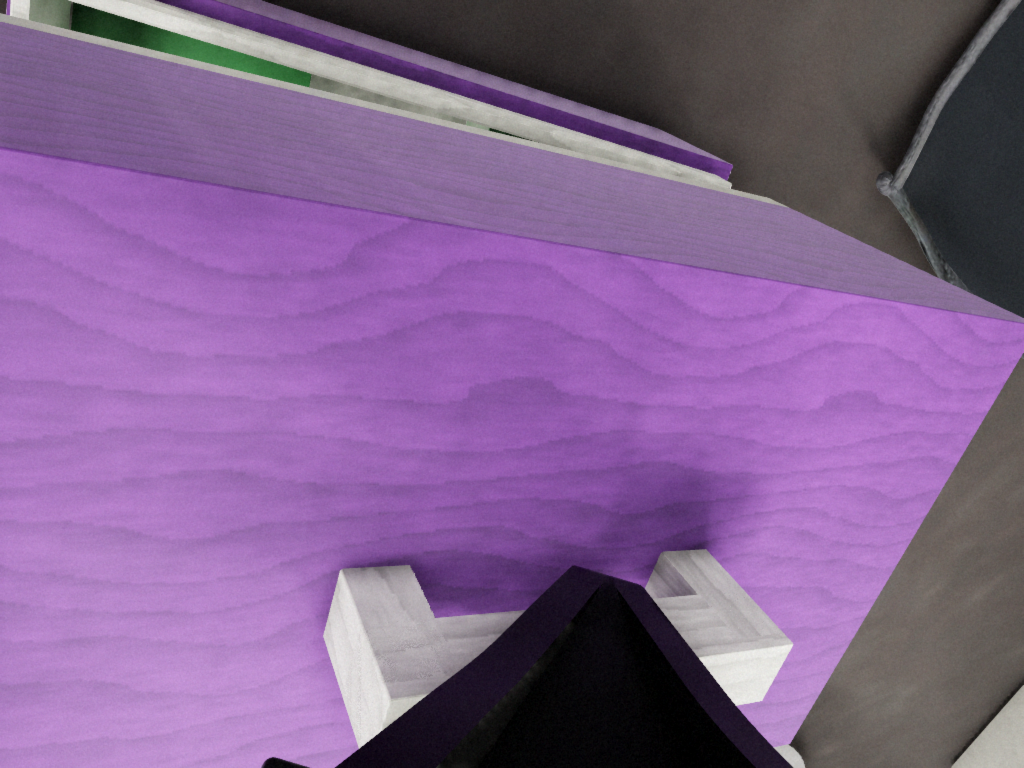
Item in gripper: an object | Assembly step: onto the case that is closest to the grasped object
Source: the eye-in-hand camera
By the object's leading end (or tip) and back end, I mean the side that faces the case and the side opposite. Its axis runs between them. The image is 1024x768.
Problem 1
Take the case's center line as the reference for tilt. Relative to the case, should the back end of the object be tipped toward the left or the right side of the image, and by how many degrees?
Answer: Toward the left side, 12.8 degrees
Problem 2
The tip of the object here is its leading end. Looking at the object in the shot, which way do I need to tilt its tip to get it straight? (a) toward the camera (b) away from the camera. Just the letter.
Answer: b
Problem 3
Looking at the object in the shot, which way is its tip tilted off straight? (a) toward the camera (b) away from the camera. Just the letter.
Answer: a
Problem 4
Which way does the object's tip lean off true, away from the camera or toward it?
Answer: Toward
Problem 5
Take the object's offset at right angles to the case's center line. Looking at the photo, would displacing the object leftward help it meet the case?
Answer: Yes
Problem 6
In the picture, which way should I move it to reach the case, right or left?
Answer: left
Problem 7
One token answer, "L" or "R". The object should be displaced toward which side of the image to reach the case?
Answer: L
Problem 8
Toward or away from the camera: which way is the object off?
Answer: Away from the camera
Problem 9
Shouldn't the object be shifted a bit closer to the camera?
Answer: Yes
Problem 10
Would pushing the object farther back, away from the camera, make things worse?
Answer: Yes
